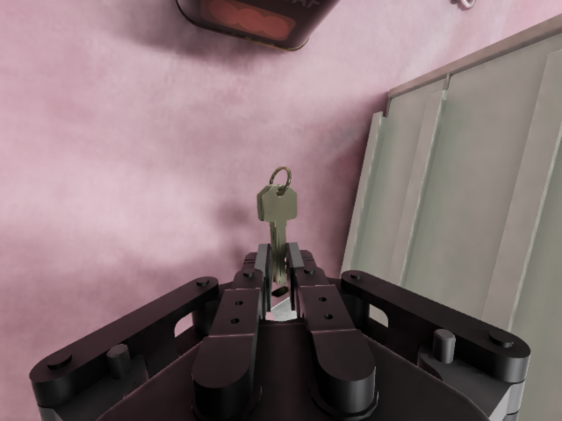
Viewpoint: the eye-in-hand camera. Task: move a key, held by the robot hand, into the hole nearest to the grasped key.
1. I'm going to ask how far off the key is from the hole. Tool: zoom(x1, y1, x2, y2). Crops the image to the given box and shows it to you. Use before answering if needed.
zoom(210, 230, 310, 330)
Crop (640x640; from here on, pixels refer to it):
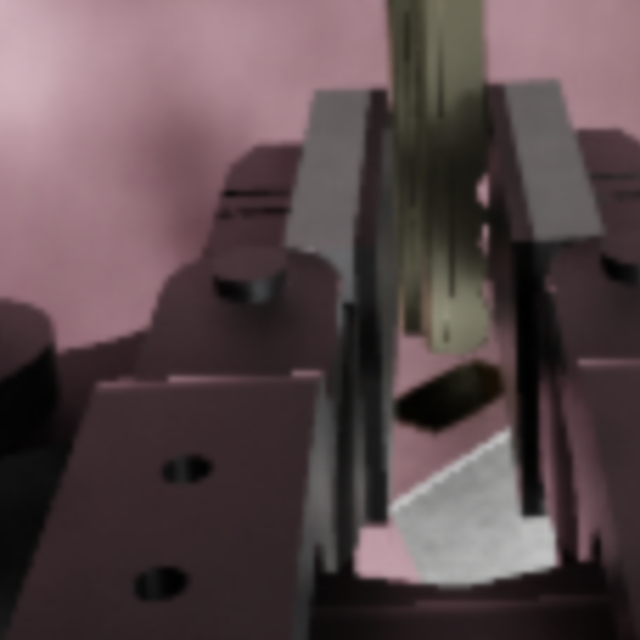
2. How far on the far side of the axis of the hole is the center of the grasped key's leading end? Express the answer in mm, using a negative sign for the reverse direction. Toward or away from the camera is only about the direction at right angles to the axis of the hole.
1.5
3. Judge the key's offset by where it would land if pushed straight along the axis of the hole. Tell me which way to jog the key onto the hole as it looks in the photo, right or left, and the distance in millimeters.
Left, 1.1 millimeters
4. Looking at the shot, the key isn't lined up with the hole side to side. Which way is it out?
Right
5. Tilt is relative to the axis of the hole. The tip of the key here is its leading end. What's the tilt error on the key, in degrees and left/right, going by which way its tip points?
20° left
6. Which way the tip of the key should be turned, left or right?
It should be turned to the right.
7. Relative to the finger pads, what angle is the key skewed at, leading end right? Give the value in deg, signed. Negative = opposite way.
-1
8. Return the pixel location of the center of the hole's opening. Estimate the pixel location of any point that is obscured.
(451, 394)
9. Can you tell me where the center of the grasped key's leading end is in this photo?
(442, 344)
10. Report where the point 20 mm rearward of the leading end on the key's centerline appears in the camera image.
(436, 145)
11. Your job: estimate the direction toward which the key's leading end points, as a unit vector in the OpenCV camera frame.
[0.02, 0.97, 0.23]
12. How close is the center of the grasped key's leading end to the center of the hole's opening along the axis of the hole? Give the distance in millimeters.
4.3 mm
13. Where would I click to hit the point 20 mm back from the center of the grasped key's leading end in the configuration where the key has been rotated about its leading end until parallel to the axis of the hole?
(362, 160)
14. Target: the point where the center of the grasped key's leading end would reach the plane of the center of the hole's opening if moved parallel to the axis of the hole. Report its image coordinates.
(458, 382)
